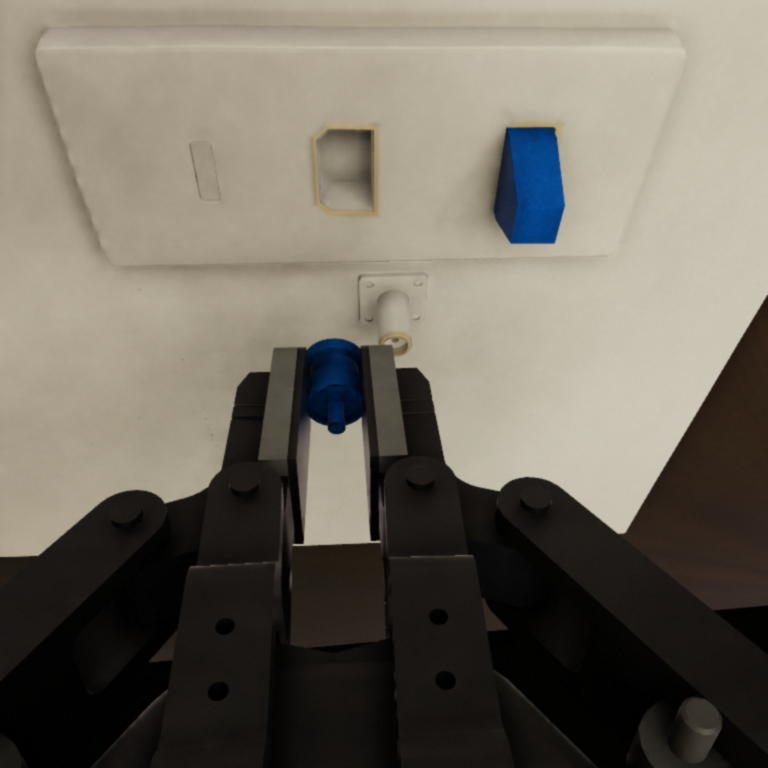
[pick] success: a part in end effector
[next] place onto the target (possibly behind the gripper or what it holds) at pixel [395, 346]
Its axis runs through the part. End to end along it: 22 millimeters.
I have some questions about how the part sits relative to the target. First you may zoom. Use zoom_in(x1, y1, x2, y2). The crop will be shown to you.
zoom_in(200, 250, 430, 480)
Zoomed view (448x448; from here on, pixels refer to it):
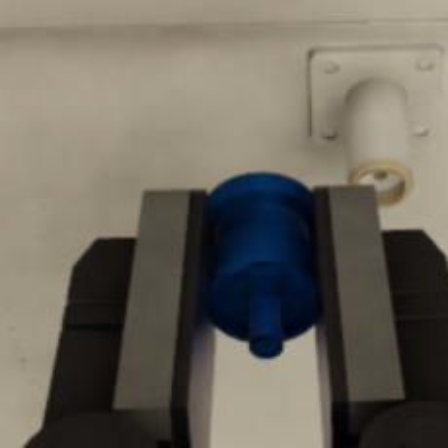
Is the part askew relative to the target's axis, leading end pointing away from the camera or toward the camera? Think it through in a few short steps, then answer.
Leading end at [261, 214]
20 mm back along its center line: [264, 337]
If it were straight, that would be at [264, 356]
The difference has a component of 17.2 px toward the camera
At about 5.38 px/mm, that's 17.2 / 5.38 = 3.2 mm
Its back end leans asin(3.2 / 20) = 9° that way, so its leading end points away from the camera
Answer: Away
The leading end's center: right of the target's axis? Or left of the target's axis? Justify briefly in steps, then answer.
Leading end at [261, 214], target at [381, 188]
Gap along the axis ≈ 10.0 mm
Pushed straight on, it lands at [260, 150]
Its miss has a component of 118.6 px left
Scale that way ≈ 8.16 px/mm
Offset = 118.6 / 8.16 = 14.5 mm
Answer: Left
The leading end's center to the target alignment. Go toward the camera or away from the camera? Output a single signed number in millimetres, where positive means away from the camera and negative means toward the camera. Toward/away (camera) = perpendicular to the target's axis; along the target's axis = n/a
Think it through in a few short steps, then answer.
Leading end at [261, 214], target at [381, 188]
Gap along the axis ≈ 10.0 mm
Pushed straight on, it lands at [260, 150]
Its miss has a component of 43.8 px toward the camera
Scale that way ≈ 5.45 px/mm
Offset = 43.8 / 5.45 = 8.0 mm
Answer: 8.0
